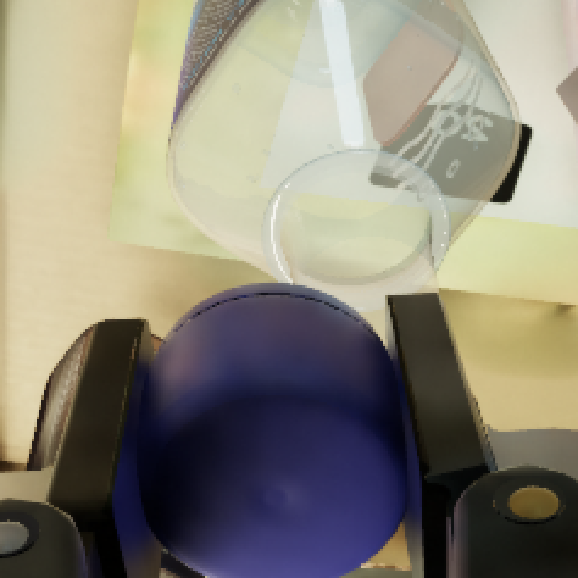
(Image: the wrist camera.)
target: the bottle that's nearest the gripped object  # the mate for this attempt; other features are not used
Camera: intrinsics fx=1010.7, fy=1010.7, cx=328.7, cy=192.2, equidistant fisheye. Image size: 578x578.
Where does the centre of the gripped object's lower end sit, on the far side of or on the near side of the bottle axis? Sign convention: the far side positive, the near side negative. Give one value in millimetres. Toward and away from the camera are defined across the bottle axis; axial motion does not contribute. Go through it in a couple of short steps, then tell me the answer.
Leading end at (272, 387), bottle at (366, 297)
Gap along the axis ≈ 37.4 mm
Pushed straight on, it lands at (268, 223)
Its miss has a component of 82.4 px to the near side
Scale that way ≈ 5.36 px/mm
Offset = 82.4 / 5.36 = 15.4 mm
Answer: -15.4
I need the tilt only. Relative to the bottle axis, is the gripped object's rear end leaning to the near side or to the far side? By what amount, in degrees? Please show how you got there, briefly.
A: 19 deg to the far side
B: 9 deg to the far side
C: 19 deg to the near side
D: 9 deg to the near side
Leading end at (272, 387)
20 mm back along its center line: (274, 487)
If it were straight, that would be at (275, 510)
The difference has a component of 21.4 px to the near side
At about 6.46 px/mm, that's 21.4 / 6.46 = 3.3 mm
Its rear end leans asin(3.3 / 20) = 9° that way, so its leading end points to the far side
Answer: D
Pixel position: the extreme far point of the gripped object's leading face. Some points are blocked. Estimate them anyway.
(284, 483)
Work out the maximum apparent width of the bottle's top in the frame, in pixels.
145
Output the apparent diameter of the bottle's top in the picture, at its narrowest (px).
115
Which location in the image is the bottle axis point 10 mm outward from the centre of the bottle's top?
(372, 336)
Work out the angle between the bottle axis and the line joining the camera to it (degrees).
36
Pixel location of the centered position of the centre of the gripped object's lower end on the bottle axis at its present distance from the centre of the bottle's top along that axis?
(392, 465)
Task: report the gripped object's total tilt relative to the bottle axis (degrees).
10
